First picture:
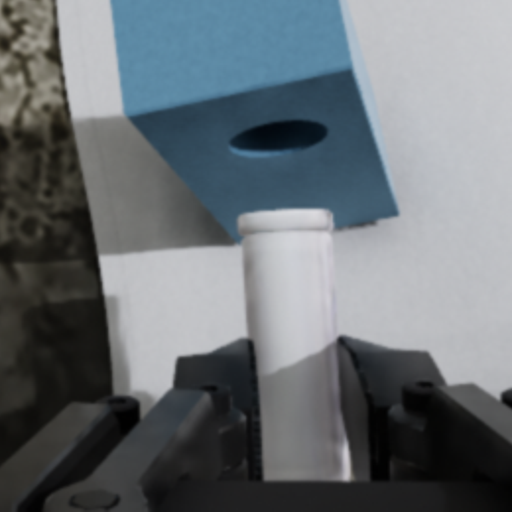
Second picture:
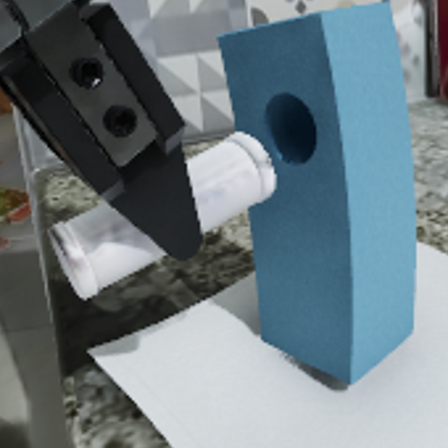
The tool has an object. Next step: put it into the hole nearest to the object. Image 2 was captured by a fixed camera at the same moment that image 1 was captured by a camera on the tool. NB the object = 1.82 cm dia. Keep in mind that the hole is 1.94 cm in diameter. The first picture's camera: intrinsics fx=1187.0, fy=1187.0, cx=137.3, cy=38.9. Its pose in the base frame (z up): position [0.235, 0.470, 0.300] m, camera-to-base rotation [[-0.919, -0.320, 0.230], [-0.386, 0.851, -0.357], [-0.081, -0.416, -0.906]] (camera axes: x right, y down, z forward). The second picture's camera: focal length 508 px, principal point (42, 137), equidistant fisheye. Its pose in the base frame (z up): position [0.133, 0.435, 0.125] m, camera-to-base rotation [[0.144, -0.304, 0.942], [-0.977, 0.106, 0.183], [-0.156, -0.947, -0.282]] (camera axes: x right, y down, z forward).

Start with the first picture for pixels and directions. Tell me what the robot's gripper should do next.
Tilt the object's tail end 6 degrees right and 11 degrees to the near side, pivoting on its leading end. Move the object 1.3 mm right and 6.1 mm to the near side. Then guide it straight in.
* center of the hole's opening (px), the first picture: (277, 139)
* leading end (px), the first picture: (284, 213)
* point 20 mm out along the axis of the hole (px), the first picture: (295, 239)
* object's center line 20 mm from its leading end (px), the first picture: (291, 319)
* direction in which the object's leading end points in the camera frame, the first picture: [-0.04, -0.97, 0.23]
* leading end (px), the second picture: (252, 164)
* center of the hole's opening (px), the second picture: (289, 129)
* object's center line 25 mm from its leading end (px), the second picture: (171, 210)
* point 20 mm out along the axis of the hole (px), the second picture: (233, 149)
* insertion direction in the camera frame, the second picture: [0.92, -0.24, 0.30]
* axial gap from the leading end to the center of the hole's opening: 13.0 mm
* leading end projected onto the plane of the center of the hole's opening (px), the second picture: (287, 151)
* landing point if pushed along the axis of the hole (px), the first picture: (273, 150)
